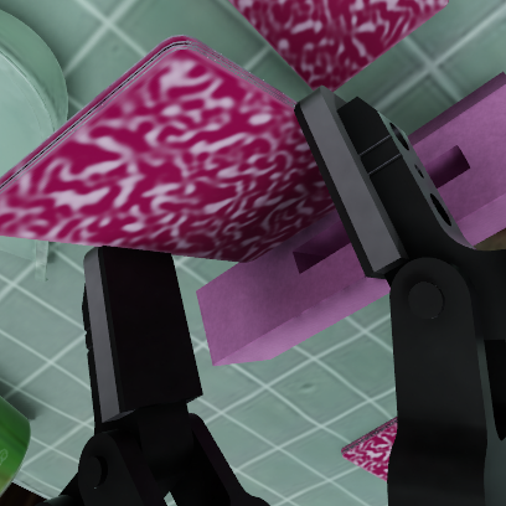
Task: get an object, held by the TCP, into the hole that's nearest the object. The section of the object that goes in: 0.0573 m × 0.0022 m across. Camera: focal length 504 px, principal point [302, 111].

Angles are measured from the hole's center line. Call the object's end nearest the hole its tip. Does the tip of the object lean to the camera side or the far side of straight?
It leans to the far side, by 4°.
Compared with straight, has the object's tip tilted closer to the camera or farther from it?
Farther from the camera.
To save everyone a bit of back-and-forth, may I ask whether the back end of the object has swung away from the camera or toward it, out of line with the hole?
Toward
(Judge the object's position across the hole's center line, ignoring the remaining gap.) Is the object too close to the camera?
No.
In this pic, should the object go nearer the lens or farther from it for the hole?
Nearer
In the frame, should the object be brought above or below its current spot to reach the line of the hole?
Above
